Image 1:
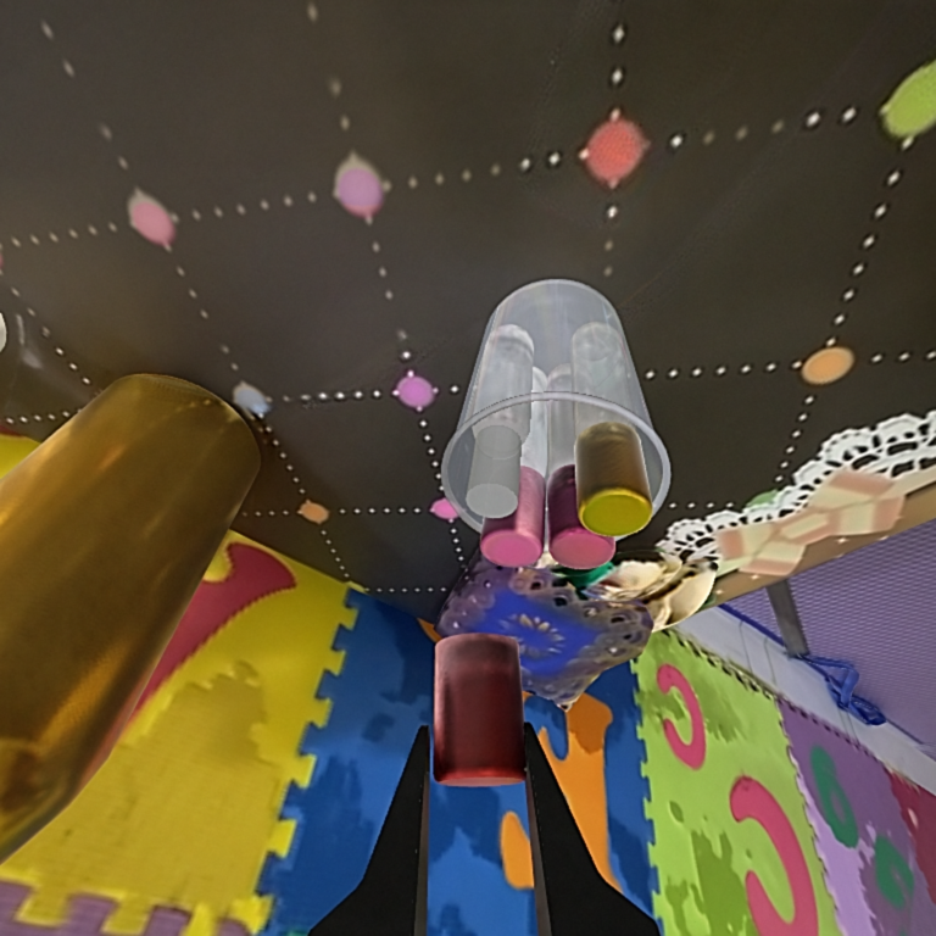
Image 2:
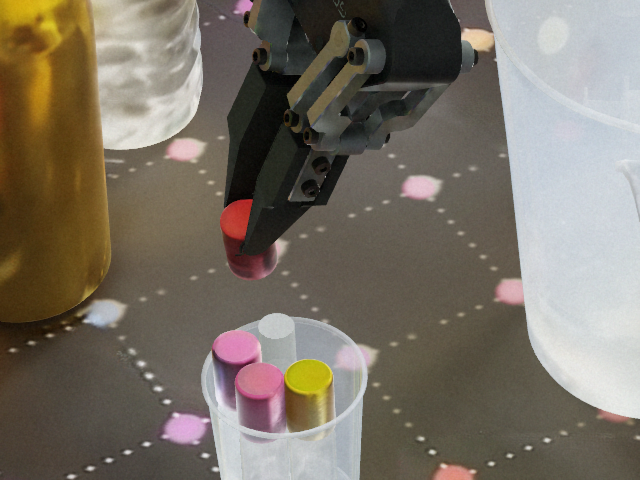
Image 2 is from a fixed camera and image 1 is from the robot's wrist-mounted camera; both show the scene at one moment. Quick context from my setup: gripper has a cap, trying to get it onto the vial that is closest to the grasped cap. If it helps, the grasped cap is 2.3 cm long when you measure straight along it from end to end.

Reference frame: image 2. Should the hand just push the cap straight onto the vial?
No. Tilt the cap's rear end 5° right and 10° away from the camera, pivoting on its leading end. Move the cap 6.3 mm right and 1.9 mm away from the camera. Then push it straight on.
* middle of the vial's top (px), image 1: (491, 501)
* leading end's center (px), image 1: (476, 646)
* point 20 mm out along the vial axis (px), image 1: (483, 571)
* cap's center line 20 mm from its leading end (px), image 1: (480, 760)
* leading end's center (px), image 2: (253, 260)
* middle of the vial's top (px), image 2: (276, 325)
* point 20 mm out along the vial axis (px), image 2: (273, 284)
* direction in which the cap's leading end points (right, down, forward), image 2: [0.11, 0.60, 0.79]
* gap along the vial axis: 33.5 mm
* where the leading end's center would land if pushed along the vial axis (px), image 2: (258, 331)
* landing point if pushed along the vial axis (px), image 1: (491, 518)
